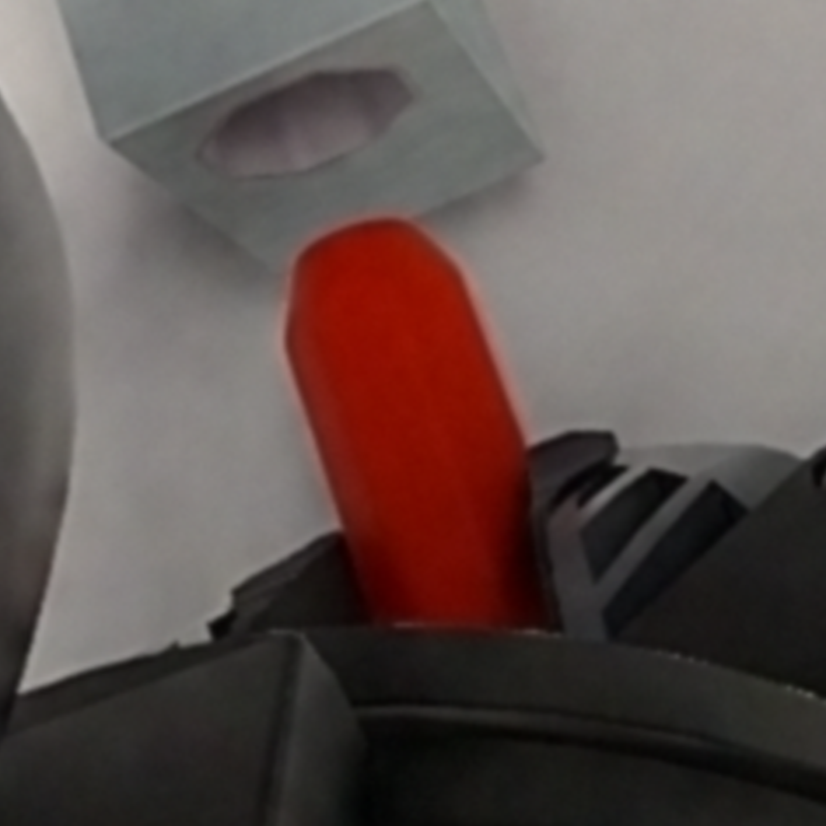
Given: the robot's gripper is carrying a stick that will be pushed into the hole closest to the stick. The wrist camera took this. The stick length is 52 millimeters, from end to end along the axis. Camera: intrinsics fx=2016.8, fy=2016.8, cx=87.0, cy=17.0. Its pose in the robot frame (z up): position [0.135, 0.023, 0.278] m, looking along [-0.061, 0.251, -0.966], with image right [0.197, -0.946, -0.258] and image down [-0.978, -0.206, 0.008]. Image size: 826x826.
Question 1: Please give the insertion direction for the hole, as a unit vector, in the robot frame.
[0.74, 0.54, -0.39]
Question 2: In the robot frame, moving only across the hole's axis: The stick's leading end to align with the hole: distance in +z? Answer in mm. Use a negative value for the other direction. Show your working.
Move right ≈ -0.2 mm, along [0.52, -0.84, -0.16]
Move away from the camera ≈ -0.5 mm, along [-0.42, -0.08, -0.90]
z: -0.2 × -0.16 + -0.5 × -0.9 = 0.5 mm
=> 0.5
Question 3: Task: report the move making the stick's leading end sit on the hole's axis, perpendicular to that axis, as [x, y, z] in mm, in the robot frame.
[0.1, 0.2, 0.5]
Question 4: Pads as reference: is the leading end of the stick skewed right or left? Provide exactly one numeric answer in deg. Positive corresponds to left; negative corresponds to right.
0
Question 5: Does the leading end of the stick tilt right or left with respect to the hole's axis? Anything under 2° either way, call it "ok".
ok
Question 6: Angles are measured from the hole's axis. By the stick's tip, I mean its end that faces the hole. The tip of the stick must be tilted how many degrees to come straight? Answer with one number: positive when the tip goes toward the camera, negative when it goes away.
+3°
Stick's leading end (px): (355, 248)
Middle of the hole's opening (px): (308, 125)
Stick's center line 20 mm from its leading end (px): (423, 443)
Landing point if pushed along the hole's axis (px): (311, 126)
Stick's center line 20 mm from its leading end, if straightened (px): (426, 445)
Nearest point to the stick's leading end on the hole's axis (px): (352, 247)
